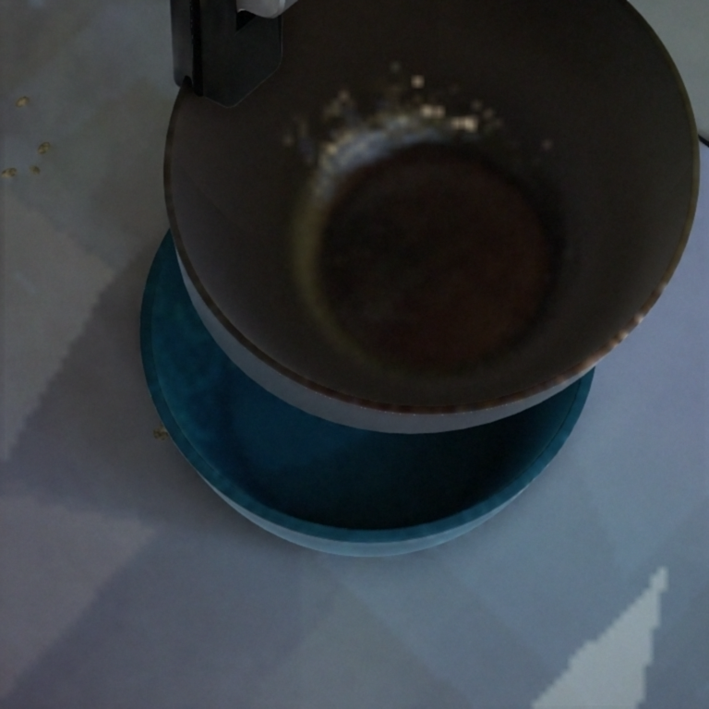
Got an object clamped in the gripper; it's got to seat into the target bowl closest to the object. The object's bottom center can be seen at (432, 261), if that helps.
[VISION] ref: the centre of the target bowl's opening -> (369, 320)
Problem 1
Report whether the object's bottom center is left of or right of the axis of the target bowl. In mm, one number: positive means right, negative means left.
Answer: 15.2
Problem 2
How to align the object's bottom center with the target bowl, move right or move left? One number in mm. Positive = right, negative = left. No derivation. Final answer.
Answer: -15.2
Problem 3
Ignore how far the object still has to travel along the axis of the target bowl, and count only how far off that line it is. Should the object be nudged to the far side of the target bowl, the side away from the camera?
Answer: No
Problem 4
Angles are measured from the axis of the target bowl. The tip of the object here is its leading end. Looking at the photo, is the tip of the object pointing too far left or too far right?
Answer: It's pointing too far right.
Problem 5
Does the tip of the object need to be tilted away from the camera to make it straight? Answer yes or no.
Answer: no
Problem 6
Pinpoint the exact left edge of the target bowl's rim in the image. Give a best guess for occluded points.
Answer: (151, 307)
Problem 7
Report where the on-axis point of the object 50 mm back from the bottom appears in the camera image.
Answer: (429, 176)
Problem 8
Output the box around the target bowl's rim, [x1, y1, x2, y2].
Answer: [153, 131, 585, 527]
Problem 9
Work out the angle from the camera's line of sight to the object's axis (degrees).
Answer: 22°
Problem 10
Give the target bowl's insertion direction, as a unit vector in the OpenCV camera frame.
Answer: [0.00, 0.39, 0.92]
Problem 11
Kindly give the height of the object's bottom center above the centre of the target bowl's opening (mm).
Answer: 15.0 mm
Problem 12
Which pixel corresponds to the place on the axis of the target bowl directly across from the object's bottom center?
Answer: (369, 295)
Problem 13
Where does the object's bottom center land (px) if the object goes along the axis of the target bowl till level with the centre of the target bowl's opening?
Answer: (430, 286)
